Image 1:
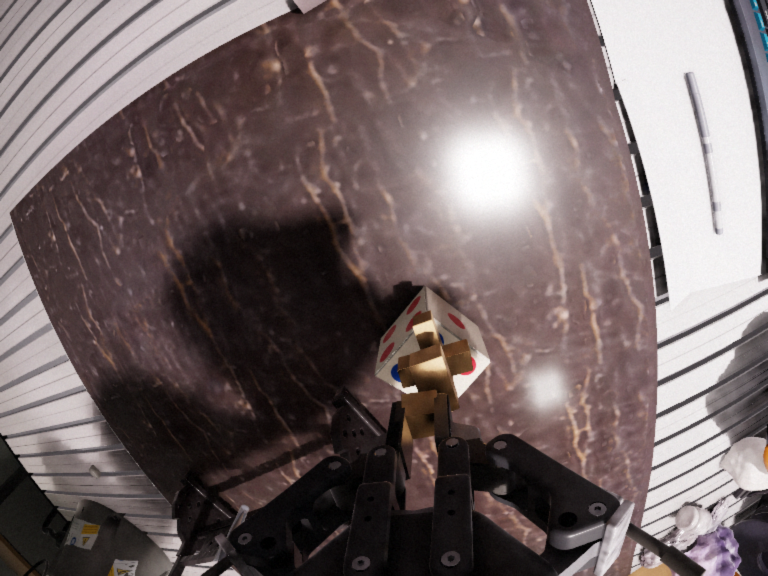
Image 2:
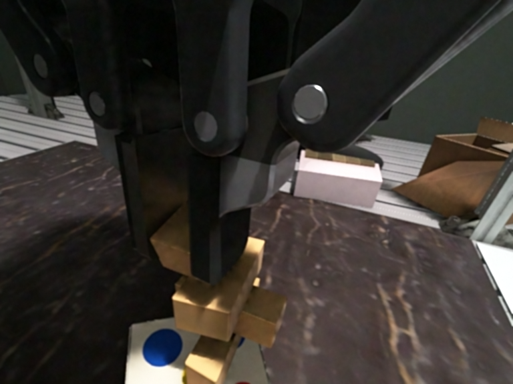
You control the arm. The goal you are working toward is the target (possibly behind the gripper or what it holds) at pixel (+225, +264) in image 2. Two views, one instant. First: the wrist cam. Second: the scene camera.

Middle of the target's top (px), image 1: (435, 390)
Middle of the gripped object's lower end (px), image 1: (422, 403)
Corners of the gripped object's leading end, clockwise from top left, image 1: (401, 394), (435, 387), (443, 411), (411, 417)
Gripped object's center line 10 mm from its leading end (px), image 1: (423, 418)
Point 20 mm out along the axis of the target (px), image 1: (437, 413)
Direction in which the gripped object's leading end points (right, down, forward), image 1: [0.03, -0.55, 0.83]
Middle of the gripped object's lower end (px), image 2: (202, 250)
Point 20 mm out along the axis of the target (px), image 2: (226, 218)
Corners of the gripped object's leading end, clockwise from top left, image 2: (196, 222), (239, 235), (209, 285), (162, 266)
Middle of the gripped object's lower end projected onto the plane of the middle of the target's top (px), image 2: (203, 262)
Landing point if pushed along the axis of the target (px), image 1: (422, 396)
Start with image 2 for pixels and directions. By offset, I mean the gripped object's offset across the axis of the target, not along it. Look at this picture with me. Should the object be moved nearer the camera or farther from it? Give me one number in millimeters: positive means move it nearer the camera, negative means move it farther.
+1.5 mm
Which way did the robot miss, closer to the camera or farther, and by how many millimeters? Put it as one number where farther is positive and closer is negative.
+1.5 mm
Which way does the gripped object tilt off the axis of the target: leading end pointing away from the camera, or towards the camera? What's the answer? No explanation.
Away
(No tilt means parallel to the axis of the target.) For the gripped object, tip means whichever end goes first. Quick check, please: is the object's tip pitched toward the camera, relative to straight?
No
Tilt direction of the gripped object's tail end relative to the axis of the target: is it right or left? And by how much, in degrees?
Left, 9°
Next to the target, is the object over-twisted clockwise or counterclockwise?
clockwise
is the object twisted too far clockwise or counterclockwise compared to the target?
clockwise
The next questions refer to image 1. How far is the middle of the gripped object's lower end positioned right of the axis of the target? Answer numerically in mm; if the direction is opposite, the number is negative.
-6.8
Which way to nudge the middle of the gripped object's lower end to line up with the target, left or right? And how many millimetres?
Right, 6.8 mm
